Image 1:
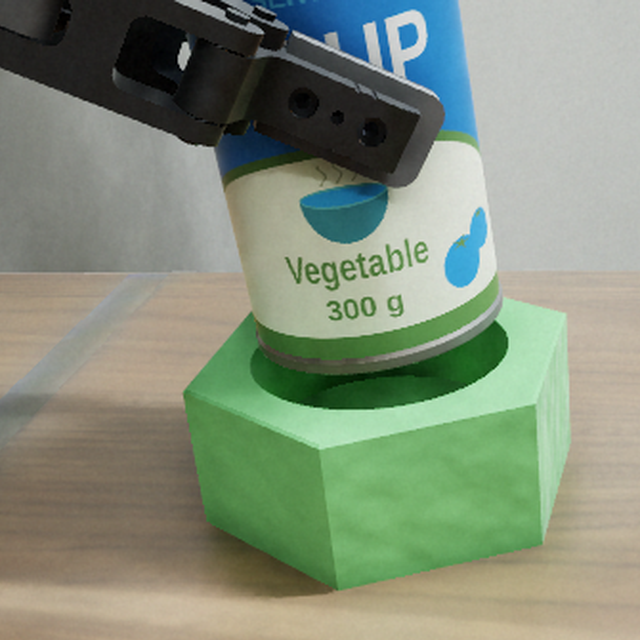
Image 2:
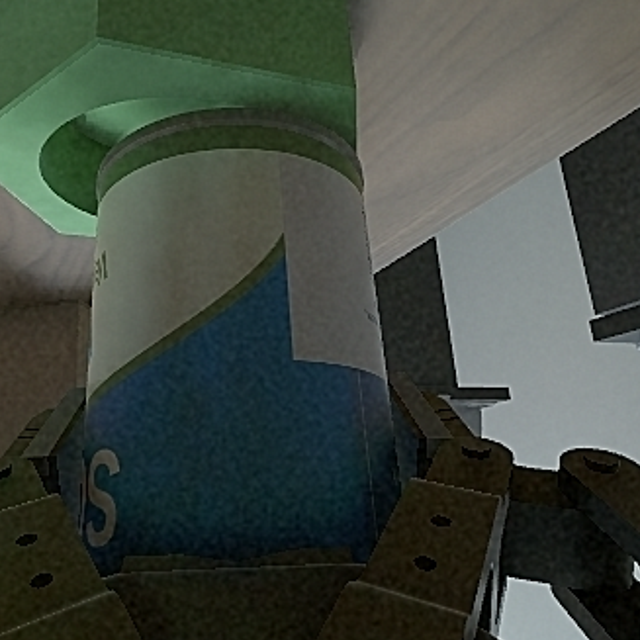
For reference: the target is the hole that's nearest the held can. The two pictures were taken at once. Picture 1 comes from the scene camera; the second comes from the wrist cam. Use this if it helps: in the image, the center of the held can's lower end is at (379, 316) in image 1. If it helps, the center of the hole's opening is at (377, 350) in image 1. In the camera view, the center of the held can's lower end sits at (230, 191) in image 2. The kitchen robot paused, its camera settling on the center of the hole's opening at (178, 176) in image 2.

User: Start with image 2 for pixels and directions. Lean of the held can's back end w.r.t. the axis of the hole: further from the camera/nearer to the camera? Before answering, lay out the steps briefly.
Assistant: If it were straight, the held can would be seen about 63° from end-on
It's seen about 59° from end-on
Its back end leans 63 - 59 = 4° nearer to the camera, so its leading end points further from the camera
=> nearer

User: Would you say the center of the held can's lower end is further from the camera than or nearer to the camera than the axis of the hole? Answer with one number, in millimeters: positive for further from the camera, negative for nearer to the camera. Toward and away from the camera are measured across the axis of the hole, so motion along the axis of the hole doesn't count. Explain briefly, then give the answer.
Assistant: Image 2: leading end at (230, 191), hole at (178, 176)
Image 1: leading end at (379, 316), hole at (377, 350)
Let g be the gap along the axis, d the offset away from image 2's camera, and s the offset to the right in image 2
s ≈ 13.1 mm
In image 2 it looks 3.5 mm out along the axis: 0.88 g + 0.47 d - 0.02 s = 3.5
In image 1 it looks 1.3 mm across the axis (right is positive): 1.0 d + 0.01 s = 1.3
Solving: g = 3.7 mm, d = 1.2 mm
=> 1.2

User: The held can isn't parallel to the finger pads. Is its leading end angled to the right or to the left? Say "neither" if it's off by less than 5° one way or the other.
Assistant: neither
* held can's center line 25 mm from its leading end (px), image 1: (362, 229)
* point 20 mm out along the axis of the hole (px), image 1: (370, 278)
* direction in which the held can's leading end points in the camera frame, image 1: [0.20, 0.87, 0.45]
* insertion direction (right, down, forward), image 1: [0.13, 0.88, 0.45]
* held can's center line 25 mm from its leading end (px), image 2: (234, 282)
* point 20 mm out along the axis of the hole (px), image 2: (179, 250)
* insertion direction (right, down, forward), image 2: [-0.05, -0.95, 0.31]
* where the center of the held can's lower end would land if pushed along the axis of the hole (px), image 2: (230, 178)
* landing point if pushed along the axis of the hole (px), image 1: (380, 329)

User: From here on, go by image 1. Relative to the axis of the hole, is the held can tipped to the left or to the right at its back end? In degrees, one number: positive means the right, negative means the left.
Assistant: -4

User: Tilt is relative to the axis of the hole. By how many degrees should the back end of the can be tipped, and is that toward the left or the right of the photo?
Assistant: 4°, toward the right.
